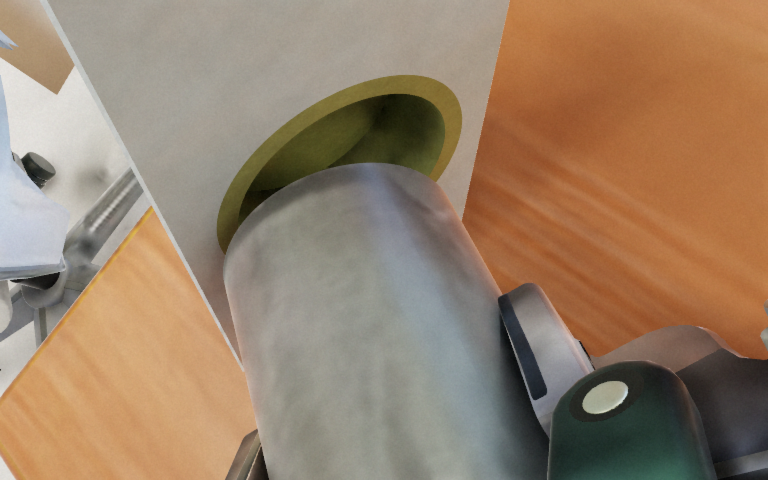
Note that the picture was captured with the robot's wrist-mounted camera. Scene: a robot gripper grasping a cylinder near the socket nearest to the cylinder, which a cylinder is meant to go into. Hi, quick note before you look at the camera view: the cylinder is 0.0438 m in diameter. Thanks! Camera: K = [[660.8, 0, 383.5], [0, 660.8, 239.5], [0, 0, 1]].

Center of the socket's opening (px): x=347, y=185
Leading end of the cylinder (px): x=343, y=255
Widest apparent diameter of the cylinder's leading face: 240 px
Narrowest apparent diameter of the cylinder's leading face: 155 px
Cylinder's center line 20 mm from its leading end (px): x=377, y=342
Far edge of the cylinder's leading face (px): x=379, y=313
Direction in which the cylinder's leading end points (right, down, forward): [-0.32, -0.70, 0.64]
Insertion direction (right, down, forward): [-0.51, -0.75, 0.42]
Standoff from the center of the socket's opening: 11 mm
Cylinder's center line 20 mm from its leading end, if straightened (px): x=400, y=344
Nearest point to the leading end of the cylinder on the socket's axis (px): x=377, y=230
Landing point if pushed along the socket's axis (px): x=314, y=210
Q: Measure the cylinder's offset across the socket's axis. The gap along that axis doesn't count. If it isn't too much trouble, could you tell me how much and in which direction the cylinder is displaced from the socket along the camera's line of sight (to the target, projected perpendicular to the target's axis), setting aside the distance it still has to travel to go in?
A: 1 mm away from the camera
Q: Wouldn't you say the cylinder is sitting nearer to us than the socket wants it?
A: No
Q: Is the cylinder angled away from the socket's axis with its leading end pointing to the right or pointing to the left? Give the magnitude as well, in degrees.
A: 8° right
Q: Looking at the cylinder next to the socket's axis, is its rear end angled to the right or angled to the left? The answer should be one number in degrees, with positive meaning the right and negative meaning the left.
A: -8
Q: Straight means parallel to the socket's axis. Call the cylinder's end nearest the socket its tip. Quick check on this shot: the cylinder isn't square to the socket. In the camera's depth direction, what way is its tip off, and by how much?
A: Away from the camera, 15°
